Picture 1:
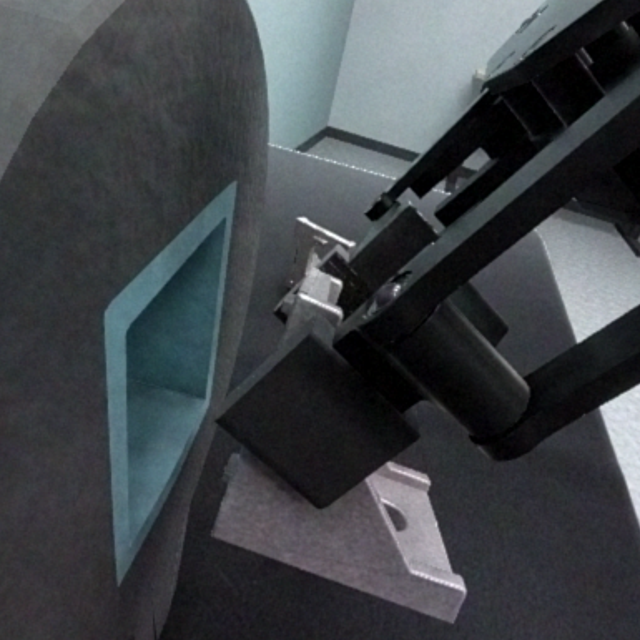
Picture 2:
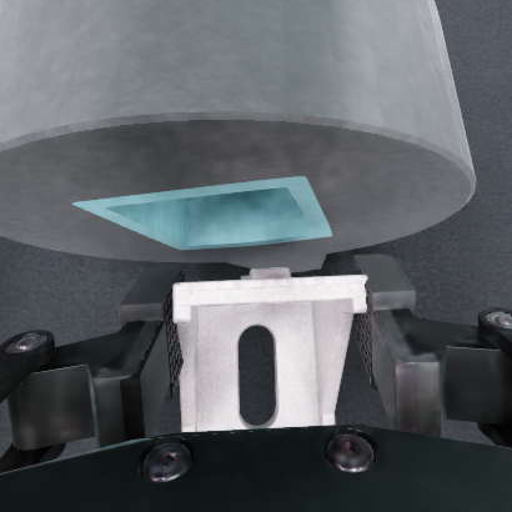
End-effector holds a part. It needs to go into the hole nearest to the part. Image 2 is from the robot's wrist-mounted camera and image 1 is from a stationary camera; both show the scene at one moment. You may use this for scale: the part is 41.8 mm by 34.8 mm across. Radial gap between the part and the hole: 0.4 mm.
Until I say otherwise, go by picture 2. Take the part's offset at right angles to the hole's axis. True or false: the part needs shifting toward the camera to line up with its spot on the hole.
True
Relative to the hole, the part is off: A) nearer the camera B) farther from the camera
B
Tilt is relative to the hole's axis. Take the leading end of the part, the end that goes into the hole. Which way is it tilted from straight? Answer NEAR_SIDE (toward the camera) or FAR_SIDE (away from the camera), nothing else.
NEAR_SIDE
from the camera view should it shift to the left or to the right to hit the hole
to the left
